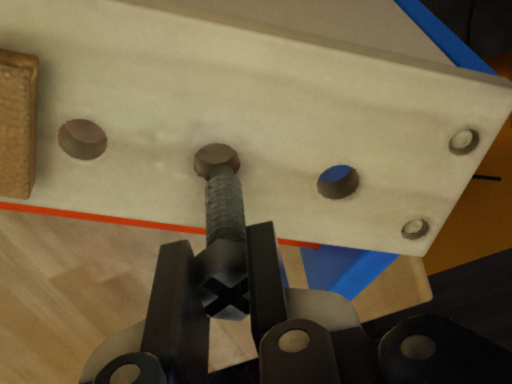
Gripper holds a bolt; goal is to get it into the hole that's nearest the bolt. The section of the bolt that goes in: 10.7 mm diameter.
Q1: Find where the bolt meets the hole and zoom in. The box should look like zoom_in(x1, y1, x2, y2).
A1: zoom_in(120, 110, 280, 270)
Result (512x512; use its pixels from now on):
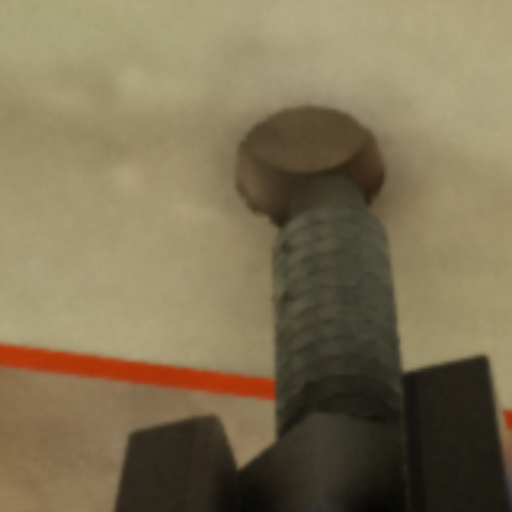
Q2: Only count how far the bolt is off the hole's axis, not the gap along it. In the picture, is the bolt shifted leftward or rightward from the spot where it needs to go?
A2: It's shifted rightward.
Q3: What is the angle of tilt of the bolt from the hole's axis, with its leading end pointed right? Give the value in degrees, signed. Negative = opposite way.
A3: 1
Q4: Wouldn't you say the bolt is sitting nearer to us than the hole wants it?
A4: No
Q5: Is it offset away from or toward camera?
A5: Away
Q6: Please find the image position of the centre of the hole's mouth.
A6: (309, 170)
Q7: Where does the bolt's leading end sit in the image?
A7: (327, 203)
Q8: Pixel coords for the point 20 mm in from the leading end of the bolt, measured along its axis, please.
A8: (336, 331)
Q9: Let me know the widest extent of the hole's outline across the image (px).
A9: 146
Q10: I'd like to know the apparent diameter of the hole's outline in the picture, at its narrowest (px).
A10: 120
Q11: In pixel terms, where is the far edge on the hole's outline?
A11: (314, 229)
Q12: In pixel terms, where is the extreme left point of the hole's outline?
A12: (236, 175)
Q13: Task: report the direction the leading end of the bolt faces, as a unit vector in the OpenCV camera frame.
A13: [-0.09, -0.59, 0.80]
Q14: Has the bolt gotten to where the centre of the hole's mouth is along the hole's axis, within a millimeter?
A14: Yes
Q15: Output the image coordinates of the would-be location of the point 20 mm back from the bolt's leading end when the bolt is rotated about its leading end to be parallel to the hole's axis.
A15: (338, 333)
